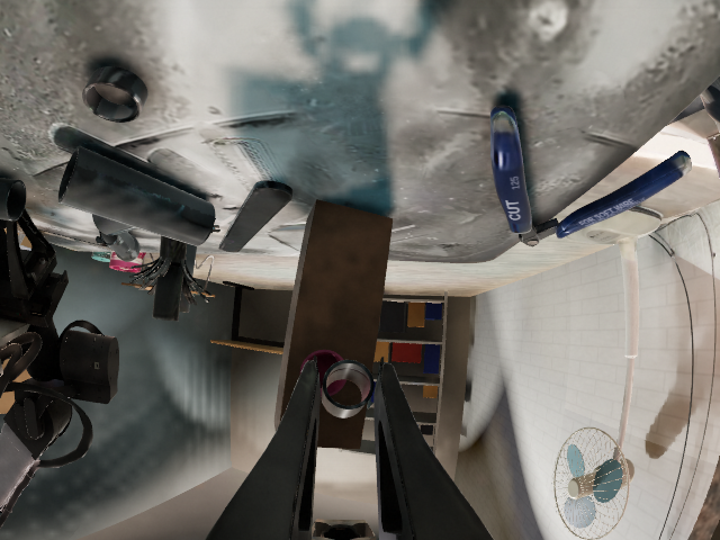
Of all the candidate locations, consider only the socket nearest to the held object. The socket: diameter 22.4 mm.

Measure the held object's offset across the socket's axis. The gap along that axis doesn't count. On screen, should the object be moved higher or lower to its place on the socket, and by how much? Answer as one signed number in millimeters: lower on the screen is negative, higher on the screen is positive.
+6 mm

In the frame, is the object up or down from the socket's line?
It's down from the line in the frame.

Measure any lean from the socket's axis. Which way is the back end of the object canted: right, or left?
It's canted left.

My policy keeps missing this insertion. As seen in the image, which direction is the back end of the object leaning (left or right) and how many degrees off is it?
Left, 8 degrees

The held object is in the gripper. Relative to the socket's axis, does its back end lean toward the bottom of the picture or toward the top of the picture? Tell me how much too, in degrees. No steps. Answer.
Up, 26°

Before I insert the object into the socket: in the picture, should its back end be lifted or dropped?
Dropped
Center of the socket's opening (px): (324, 373)
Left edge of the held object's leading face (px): (321, 398)
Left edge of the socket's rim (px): (302, 374)
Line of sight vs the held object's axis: 13°
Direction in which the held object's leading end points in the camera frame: [-0.13, 0.57, 0.81]
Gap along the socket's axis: 26 mm
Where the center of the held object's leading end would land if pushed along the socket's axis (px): (330, 385)
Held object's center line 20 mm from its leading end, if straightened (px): (356, 409)
